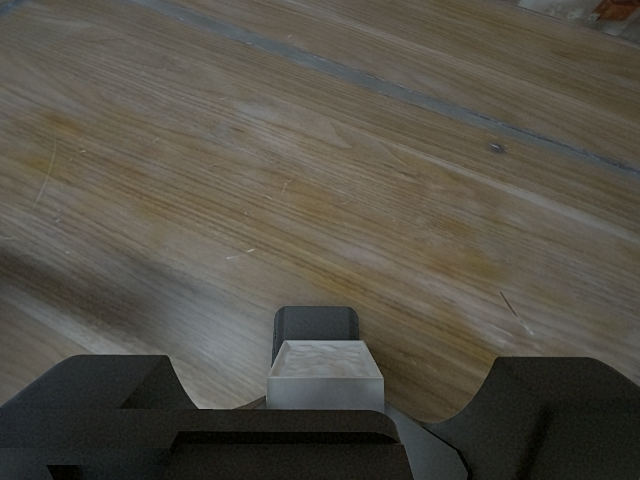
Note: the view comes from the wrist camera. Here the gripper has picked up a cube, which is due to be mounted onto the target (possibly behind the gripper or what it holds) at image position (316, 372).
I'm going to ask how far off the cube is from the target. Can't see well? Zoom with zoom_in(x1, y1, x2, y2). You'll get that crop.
zoom_in(190, 200, 470, 480)
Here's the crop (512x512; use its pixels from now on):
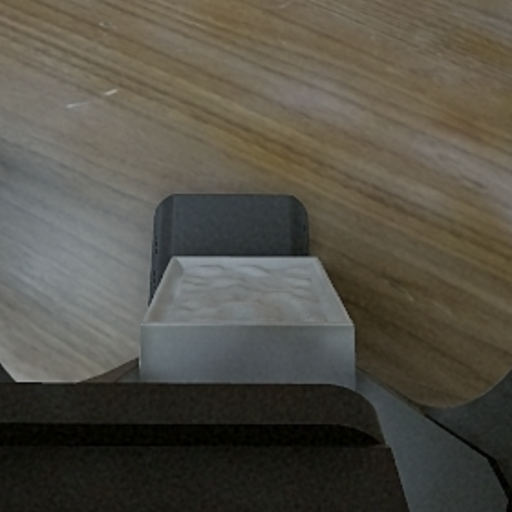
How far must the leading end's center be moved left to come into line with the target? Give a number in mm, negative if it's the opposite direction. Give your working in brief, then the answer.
Leading end at (244, 332), target at (231, 316)
Gap along the axis ≈ 9.7 mm
Pushed straight on, it lands at (243, 328)
Its miss has a component of 11.5 px right
Scale that way ≈ 2.63 px/mm
Offset = 11.5 / 2.63 = 4.4 mm
Final answer: 4.4
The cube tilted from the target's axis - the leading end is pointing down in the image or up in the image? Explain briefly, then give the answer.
Leading end at (244, 332)
20 mm back along its center line: (245, 364)
If it were straight, that would be at (248, 343)
The difference has a component of 21.1 px down in the image
At about 3.66 px/mm, that's 21.1 / 3.66 = 5.8 mm
Its tail end leans asin(5.8 / 20) = 17° that way, so its leading end points up in the image
Final answer: Up
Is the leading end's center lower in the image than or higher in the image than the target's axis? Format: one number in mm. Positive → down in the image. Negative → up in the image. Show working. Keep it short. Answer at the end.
Leading end at (244, 332), target at (231, 316)
Gap along the axis ≈ 9.7 mm
Pushed straight on, it lands at (243, 328)
Its miss has a component of 12.6 px down in the image
Scale that way ≈ 2.98 px/mm
Offset = 12.6 / 2.98 = 4.2 mm
Final answer: 4.2
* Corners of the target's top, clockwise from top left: (170, 193), (293, 194), (305, 463), (155, 466)
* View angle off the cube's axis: 25°
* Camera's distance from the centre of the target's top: 19.6 cm
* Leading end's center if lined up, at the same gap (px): (232, 319)
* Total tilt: 17°
